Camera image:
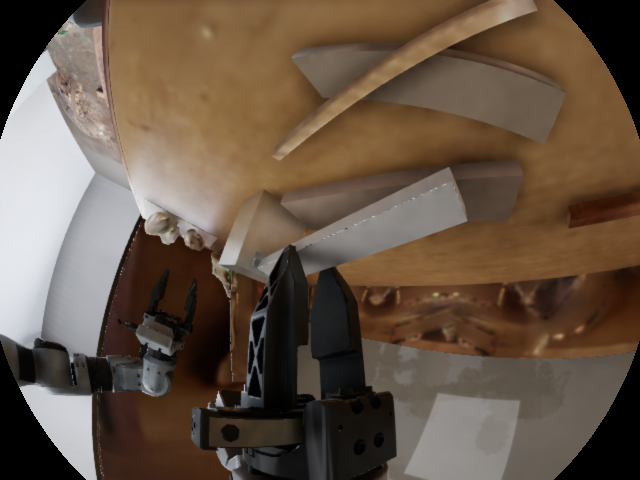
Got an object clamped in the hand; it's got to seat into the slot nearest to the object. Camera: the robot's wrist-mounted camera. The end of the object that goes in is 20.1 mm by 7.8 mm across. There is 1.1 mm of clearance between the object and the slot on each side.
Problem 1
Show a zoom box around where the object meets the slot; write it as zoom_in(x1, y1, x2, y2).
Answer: zoom_in(220, 220, 370, 370)
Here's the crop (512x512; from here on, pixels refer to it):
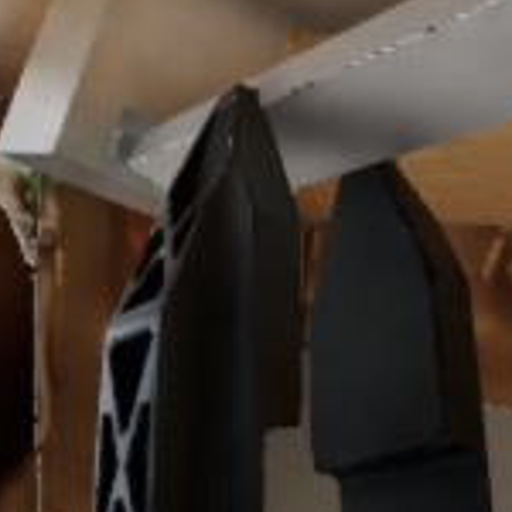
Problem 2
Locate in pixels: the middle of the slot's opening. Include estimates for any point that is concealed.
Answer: (161, 149)
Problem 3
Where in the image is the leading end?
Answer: (173, 175)
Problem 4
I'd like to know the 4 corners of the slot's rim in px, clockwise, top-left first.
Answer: (124, 106), (210, 147), (196, 190), (108, 152)
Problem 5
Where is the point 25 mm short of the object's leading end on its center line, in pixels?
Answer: (238, 151)
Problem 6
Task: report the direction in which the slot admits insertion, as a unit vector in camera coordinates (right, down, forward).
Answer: [-0.68, 0.08, 0.73]
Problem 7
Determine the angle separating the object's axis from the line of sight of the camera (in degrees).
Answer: 30 degrees
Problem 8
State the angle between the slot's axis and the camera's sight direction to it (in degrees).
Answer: 30 degrees
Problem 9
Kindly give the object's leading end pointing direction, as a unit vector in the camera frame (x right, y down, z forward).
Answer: [-0.63, 0.28, 0.72]
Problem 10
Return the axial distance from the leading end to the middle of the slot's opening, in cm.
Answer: 0.2 cm
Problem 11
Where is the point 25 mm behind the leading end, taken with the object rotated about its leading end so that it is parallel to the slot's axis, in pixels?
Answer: (245, 178)
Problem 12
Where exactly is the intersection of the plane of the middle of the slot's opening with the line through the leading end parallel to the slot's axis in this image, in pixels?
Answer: (168, 174)
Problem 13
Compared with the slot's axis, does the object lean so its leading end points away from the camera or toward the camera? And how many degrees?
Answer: away, 3 degrees
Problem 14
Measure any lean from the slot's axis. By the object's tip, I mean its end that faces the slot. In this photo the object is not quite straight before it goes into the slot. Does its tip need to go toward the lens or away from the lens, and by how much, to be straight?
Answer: Toward the lens, 3°
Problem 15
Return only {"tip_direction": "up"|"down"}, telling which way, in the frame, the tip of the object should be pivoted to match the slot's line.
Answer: {"tip_direction": "up"}
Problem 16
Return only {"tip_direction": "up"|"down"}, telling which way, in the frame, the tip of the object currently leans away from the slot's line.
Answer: {"tip_direction": "down"}
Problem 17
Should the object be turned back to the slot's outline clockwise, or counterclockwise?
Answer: counterclockwise
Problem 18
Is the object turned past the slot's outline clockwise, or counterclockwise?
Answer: clockwise
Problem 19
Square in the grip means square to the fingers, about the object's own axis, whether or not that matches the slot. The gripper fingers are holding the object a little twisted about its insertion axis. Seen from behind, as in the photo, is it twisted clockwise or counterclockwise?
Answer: Clockwise
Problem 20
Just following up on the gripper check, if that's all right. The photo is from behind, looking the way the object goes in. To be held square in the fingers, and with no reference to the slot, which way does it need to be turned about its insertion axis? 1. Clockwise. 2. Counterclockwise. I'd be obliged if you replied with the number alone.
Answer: 2
